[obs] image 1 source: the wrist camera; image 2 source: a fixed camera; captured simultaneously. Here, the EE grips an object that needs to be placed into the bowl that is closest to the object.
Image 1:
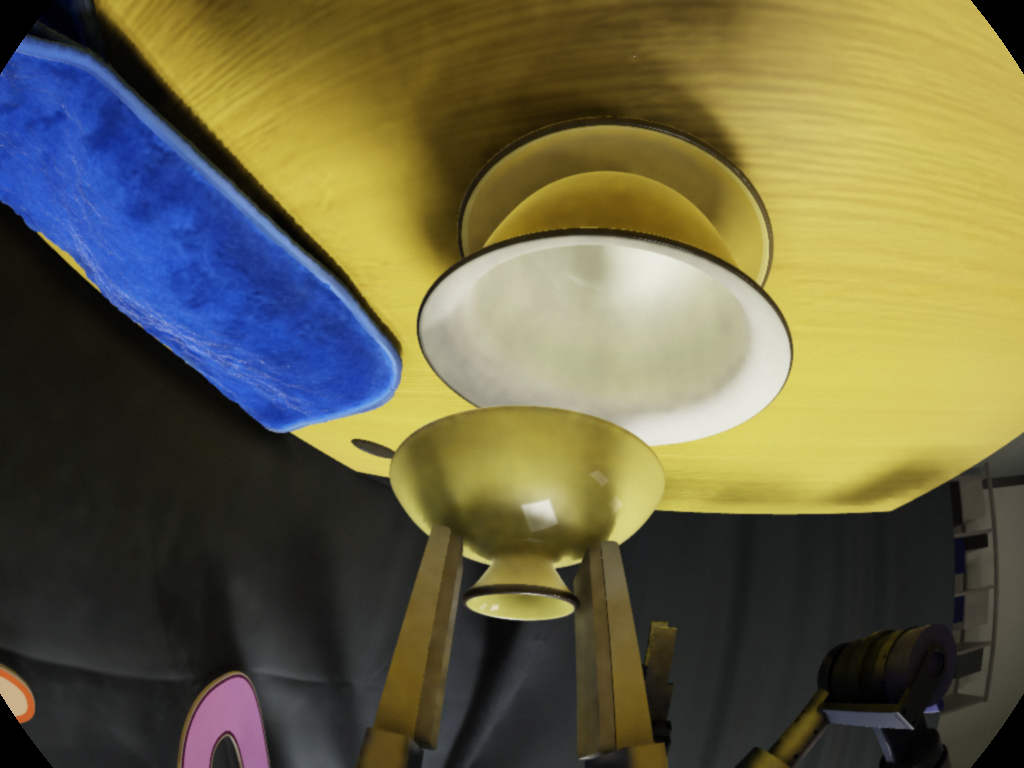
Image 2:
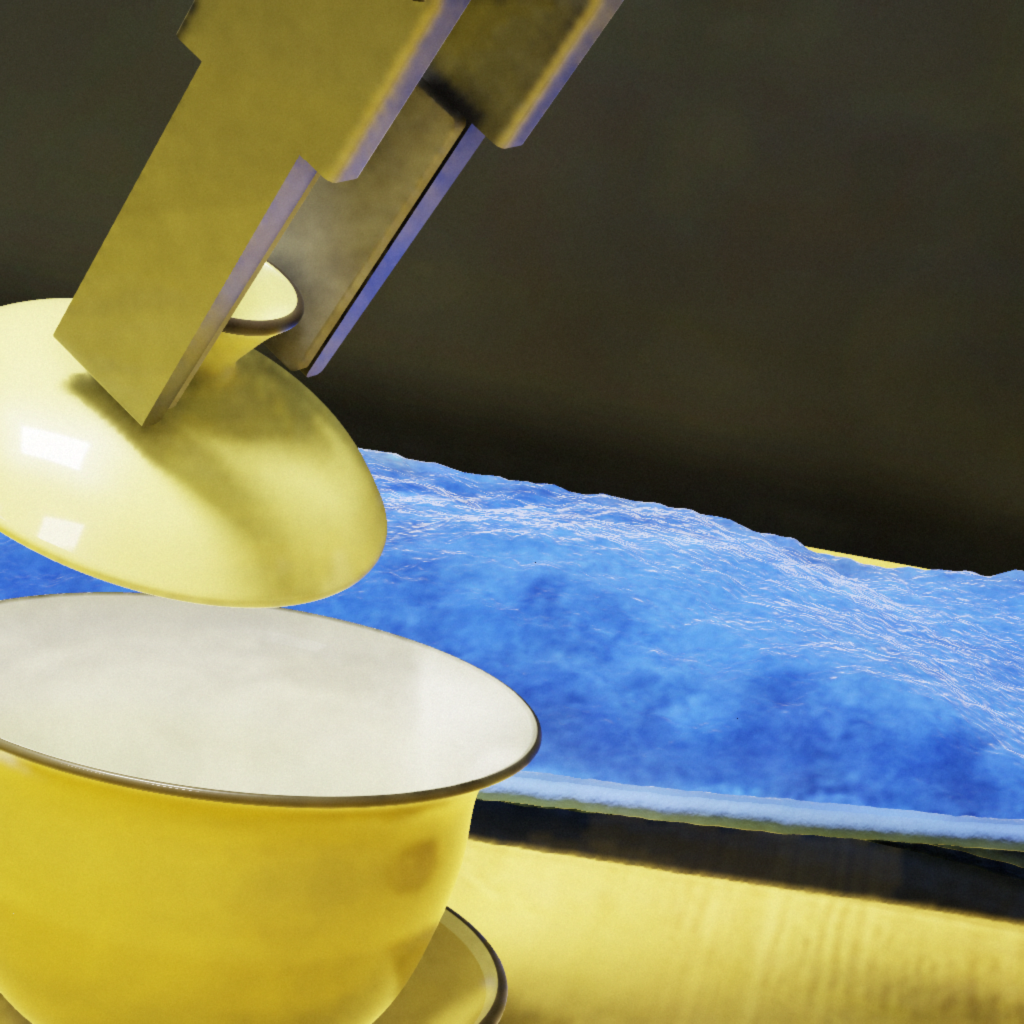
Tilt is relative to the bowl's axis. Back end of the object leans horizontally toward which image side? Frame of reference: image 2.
Right
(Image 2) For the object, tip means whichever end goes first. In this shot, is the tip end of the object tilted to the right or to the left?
It's tilted to the left.
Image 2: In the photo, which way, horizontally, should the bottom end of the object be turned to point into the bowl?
Right
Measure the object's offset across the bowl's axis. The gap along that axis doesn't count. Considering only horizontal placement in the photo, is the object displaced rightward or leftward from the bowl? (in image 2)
It's displaced leftward.
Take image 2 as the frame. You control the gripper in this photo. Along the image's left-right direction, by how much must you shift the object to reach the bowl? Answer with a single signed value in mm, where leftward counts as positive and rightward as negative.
-15.8 mm
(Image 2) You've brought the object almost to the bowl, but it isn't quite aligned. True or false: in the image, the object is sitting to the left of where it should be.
True
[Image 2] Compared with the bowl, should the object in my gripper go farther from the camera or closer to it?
It should go closer to the camera.
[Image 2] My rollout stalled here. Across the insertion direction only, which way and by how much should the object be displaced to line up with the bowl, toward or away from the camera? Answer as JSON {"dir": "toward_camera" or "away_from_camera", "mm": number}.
{"dir": "toward_camera", "mm": 24.6}
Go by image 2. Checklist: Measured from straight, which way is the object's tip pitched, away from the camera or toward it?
The tip is pitched 16° away from the camera.
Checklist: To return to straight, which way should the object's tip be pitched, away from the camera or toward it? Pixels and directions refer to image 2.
The tip should be pitched 16° toward the camera.
